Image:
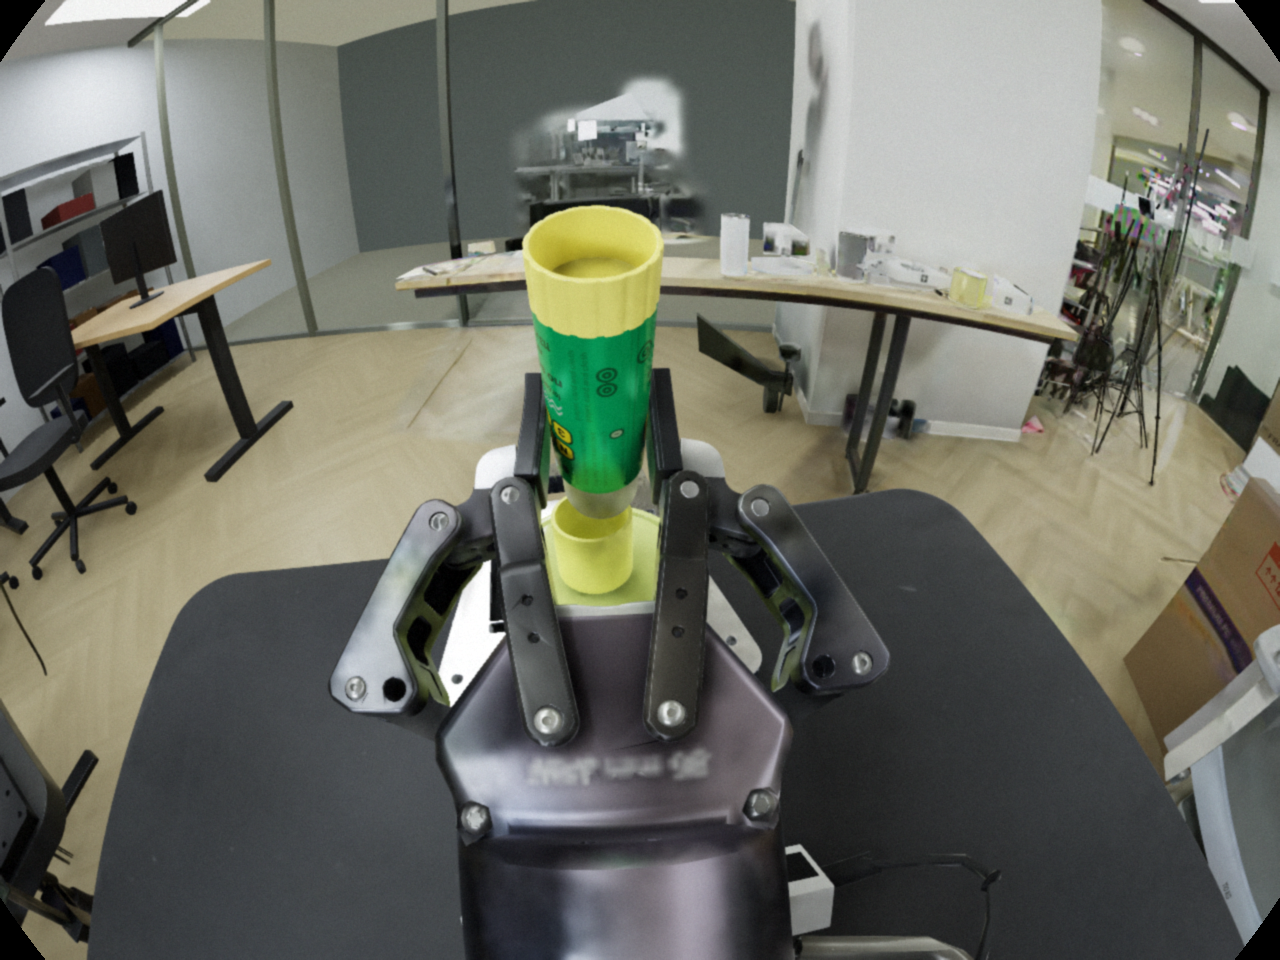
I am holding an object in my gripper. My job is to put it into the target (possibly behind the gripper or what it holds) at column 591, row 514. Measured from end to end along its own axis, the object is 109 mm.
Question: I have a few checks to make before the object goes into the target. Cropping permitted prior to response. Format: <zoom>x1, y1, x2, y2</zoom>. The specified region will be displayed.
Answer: <zoom>410, 220, 800, 610</zoom>
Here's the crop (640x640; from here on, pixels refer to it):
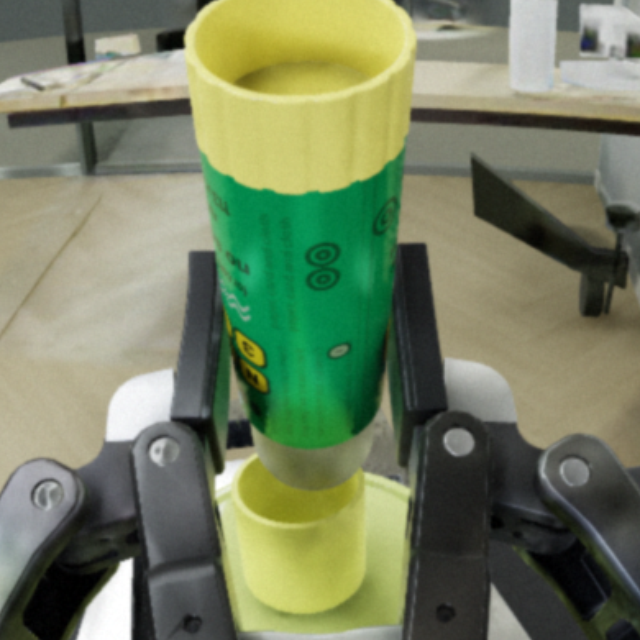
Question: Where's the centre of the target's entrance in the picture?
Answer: (297, 482)
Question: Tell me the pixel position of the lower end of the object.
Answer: (313, 443)
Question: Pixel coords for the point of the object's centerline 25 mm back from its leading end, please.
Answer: (311, 384)
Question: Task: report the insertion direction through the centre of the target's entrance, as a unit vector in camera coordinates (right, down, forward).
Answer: [0.00, 0.80, 0.60]
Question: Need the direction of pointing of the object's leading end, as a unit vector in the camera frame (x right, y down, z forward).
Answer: [-0.04, 0.50, 0.86]
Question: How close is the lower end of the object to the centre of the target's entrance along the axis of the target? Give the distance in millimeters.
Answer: 6.7 mm
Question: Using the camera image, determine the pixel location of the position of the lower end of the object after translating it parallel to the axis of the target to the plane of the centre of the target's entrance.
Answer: (314, 466)
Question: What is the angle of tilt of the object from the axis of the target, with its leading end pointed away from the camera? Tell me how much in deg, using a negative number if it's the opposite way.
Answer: +23
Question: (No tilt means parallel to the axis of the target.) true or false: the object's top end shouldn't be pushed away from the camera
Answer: false
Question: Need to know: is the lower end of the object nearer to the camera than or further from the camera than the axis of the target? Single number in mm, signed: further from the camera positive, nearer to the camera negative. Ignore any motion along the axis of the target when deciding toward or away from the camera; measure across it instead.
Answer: +5.5
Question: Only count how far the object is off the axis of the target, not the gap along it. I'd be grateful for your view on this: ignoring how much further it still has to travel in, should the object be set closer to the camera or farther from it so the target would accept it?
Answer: closer
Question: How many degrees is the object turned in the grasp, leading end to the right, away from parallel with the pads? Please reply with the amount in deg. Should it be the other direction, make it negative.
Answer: 0
